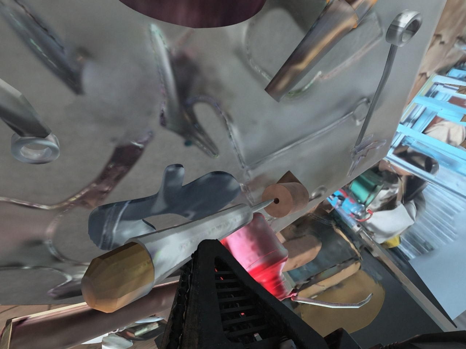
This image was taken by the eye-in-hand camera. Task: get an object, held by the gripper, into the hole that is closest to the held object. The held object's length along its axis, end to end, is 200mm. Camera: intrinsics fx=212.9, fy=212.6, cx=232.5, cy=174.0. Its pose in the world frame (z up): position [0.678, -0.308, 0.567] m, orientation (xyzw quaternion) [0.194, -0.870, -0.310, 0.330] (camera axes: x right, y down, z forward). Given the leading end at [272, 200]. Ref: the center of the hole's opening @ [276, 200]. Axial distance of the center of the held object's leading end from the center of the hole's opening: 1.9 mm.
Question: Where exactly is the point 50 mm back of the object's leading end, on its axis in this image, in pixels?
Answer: [254, 208]
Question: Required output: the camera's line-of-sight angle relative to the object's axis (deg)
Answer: 24 degrees
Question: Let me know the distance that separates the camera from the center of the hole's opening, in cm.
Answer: 26.1 cm
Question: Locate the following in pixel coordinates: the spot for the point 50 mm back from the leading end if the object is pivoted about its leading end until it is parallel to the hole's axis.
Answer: [250, 204]
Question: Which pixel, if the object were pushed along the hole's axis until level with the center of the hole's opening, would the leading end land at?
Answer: [273, 199]
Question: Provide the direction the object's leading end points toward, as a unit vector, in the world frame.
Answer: [-0.95, 0.01, -0.31]
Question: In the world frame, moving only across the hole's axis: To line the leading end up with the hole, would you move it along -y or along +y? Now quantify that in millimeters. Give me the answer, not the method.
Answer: -y, 1.9 mm
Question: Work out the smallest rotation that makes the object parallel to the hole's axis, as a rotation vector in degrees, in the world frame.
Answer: [0, 7, 1]
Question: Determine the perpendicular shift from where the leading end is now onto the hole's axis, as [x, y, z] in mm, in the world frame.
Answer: [-0.6, -1.9, 3.2]
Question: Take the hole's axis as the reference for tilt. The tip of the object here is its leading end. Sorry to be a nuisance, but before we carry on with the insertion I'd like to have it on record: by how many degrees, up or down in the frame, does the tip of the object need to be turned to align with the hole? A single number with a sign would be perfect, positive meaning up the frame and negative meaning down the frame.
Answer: -5°
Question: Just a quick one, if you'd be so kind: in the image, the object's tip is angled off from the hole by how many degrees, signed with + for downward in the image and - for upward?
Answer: -5°
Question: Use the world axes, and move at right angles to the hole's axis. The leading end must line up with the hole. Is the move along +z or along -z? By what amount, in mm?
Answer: +z, 3.2 mm
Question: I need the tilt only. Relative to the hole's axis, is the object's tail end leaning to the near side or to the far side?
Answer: Near side
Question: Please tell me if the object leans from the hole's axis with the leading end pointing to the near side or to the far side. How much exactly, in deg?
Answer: Far side, 4 degrees
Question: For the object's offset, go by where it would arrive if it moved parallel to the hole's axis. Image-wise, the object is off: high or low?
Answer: High
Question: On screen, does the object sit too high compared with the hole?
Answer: Yes
